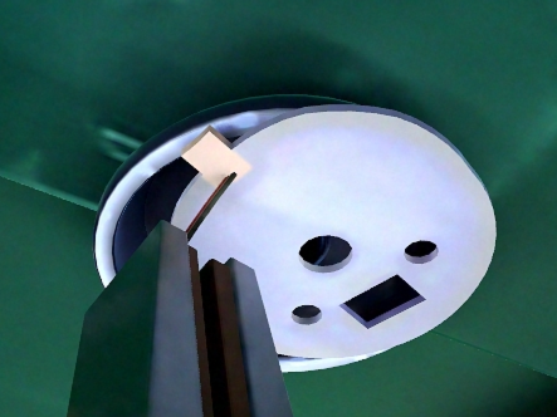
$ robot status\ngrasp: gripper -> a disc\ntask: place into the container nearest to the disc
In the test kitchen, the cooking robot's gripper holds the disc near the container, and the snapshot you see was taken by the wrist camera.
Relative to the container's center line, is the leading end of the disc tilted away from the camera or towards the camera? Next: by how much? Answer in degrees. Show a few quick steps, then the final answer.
Leading end at (315, 242)
30 mm back along its center line: (324, 388)
If it were straight, that would be at (324, 391)
The difference has a component of 2.4 px towards the camera
At about 3.97 px/mm, that's 2.4 / 3.97 = 0.6 mm
Its tail end leans asin(0.6 / 30) = 1° that way, so its leading end points away from the camera
Final answer: away, 1 deg
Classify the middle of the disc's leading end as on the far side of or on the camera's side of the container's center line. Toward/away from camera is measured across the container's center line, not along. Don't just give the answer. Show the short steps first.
Leading end at (315, 242), container at (280, 262)
Gap along the axis ≈ 3.6 mm
Pushed straight in, it lands at (314, 227)
Its miss has a component of 33.8 px towards the camera
Scale that way ≈ 4.02 px/mm
Offset = 33.8 / 4.02 = 8.4 mm
Final answer: camera's side
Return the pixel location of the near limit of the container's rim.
(271, 130)
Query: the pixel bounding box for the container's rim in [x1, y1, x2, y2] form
[115, 131, 452, 362]
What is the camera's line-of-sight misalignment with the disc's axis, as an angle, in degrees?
45 deg
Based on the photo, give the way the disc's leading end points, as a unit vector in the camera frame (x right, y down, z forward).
[0.07, -0.75, 0.66]
